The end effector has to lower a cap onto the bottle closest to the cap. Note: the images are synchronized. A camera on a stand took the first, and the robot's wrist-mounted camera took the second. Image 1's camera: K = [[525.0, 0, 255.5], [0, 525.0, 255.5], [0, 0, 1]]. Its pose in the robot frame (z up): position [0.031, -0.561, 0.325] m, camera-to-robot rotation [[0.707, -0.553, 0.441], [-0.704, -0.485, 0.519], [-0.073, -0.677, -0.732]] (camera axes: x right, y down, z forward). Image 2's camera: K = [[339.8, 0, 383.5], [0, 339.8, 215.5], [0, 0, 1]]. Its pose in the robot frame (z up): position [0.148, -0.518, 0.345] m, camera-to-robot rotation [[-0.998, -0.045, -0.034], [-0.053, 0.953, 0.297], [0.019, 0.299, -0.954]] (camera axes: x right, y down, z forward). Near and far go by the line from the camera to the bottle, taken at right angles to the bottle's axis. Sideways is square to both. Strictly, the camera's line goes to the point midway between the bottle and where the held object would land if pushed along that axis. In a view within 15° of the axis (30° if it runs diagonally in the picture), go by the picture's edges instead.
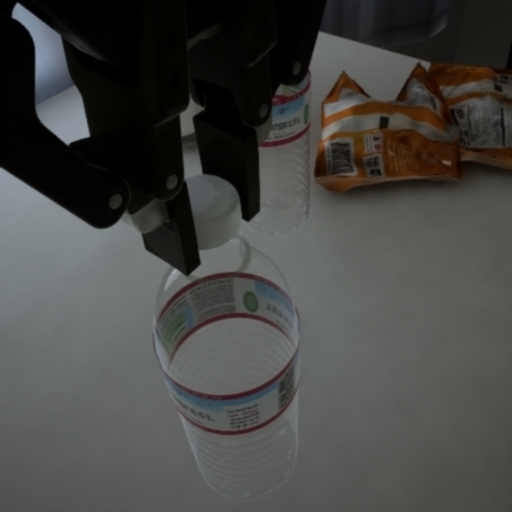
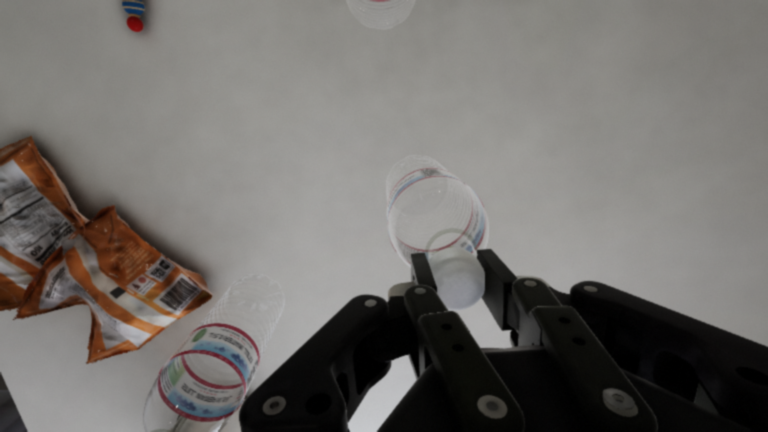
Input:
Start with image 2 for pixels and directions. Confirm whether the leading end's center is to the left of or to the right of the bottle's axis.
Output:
left
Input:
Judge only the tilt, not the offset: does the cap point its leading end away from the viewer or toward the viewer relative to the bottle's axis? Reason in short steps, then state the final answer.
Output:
If it were straight, the cap would be seen about 30° from end-on
It's seen about 27° from end-on
Its tail end leans 30 - 27 = 3° toward the viewer, so its leading end points away from the viewer
=> away
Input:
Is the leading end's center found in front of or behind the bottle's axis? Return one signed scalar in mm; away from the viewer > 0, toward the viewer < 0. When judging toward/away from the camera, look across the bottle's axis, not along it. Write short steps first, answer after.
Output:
Image 2: leading end at [452, 274], bottle at [455, 262]
Image 1: leading end at [202, 222], bottle at [210, 235]
Let g be the gap along the axis, d the offset away from image 2's camera, and s the offset to the right in image 2
s ≈ -4.1 mm
In image 2 it looks 4.5 mm out along the axis: 0.47 g + 0.88 d + 0.02 s = 4.5
In image 1 it looks 5.3 mm out along the axis: 0.72 g + 0.31 d - 0.62 s = 5.3
Solving: g = 2.1 mm, d = 4.1 mm
=> +4.1
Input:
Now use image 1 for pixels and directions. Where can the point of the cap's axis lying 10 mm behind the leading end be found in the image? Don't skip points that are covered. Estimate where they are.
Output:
[199, 201]
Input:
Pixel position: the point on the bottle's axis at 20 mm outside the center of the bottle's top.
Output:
[202, 192]
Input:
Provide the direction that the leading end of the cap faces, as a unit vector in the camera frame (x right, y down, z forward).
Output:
[0.04, 0.66, 0.75]
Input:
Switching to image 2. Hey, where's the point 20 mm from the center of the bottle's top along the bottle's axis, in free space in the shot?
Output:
[465, 282]
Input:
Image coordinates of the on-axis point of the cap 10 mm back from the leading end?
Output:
[456, 283]
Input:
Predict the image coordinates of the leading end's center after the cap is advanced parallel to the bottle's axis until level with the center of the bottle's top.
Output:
[451, 272]
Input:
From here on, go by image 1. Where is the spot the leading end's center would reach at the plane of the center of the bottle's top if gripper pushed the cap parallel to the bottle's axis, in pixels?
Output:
[203, 226]
